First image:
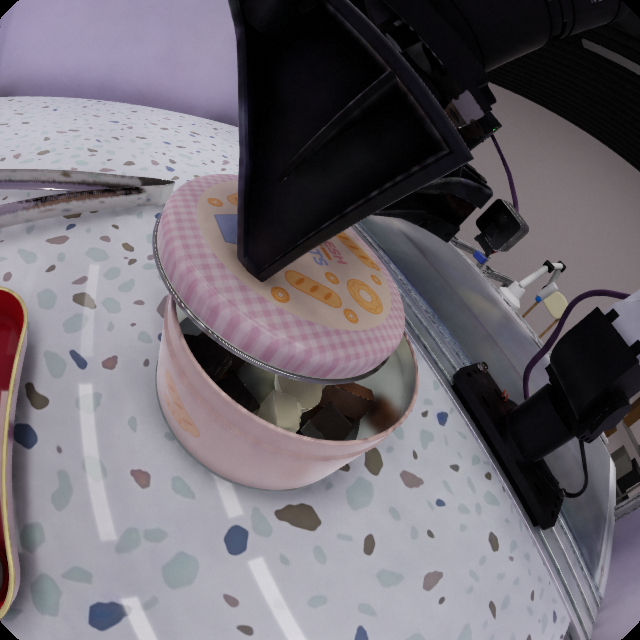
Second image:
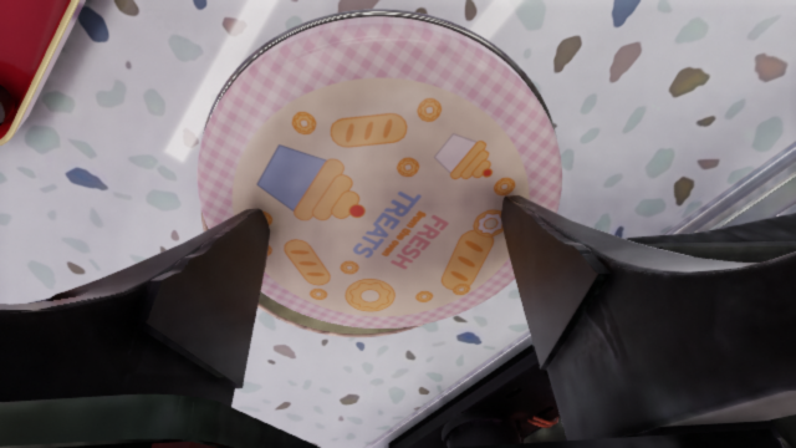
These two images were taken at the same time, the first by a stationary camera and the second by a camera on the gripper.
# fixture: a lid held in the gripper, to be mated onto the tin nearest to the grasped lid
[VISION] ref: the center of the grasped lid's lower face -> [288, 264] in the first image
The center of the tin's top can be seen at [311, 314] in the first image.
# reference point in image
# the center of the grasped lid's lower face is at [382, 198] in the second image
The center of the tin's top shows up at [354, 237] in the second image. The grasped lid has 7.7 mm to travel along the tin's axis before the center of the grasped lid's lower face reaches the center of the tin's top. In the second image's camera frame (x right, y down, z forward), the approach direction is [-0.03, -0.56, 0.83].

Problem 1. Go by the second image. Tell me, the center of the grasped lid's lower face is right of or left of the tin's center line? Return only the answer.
right

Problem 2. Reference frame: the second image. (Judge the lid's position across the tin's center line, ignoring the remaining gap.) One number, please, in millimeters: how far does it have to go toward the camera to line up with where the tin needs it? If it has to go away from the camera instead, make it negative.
-26 mm

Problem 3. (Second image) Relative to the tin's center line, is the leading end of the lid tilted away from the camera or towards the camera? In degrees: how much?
towards, 4°

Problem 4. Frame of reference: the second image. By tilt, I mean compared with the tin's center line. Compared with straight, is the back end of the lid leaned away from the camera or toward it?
Away from the camera
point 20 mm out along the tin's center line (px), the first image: [332, 283]
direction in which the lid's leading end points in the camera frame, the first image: [-0.53, 0.62, 0.58]
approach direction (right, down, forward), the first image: [-0.46, 0.67, 0.58]
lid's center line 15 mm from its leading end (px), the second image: [382, 221]
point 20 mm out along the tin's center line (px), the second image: [351, 266]
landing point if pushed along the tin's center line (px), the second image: [382, 188]
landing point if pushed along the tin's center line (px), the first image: [282, 275]

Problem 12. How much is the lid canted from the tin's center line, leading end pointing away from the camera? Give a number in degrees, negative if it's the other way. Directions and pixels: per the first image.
1

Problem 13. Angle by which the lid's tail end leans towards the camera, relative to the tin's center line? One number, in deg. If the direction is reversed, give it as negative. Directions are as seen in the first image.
1
